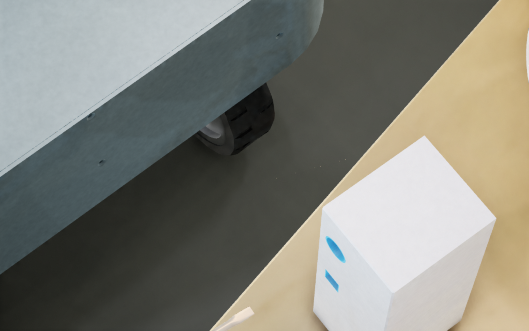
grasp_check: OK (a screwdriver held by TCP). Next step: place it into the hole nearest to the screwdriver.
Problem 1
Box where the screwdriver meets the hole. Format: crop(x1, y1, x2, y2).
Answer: crop(220, 171, 380, 331)
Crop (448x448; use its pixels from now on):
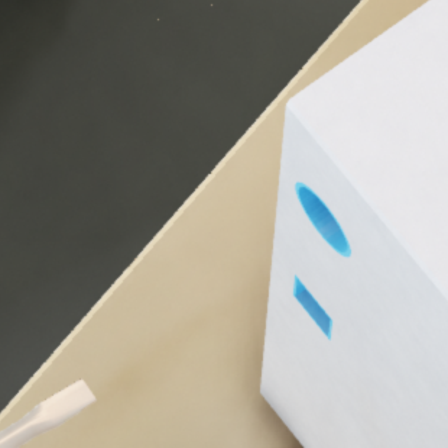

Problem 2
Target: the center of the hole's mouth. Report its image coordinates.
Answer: [322, 219]

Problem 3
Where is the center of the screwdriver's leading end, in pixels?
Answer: [88, 389]

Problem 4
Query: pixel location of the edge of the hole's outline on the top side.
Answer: [299, 186]

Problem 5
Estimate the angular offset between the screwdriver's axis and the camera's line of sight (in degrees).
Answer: 73°

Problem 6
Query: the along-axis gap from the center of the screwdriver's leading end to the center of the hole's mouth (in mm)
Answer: 34 mm

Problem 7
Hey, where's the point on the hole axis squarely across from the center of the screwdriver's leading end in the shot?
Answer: [98, 380]

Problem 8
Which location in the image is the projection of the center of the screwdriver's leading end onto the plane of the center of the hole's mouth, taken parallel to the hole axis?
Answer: [310, 231]

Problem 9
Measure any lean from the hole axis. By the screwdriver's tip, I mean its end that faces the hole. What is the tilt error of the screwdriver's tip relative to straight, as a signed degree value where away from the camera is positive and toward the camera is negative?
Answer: +7°

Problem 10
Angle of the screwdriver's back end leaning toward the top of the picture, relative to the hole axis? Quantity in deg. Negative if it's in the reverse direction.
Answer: 3

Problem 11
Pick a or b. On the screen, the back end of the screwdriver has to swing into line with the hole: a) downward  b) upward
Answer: a

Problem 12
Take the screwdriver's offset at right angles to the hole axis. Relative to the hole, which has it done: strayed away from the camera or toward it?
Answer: away

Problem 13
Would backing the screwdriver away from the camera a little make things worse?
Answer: Yes

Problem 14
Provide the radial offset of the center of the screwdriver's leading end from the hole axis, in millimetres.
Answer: 8 mm
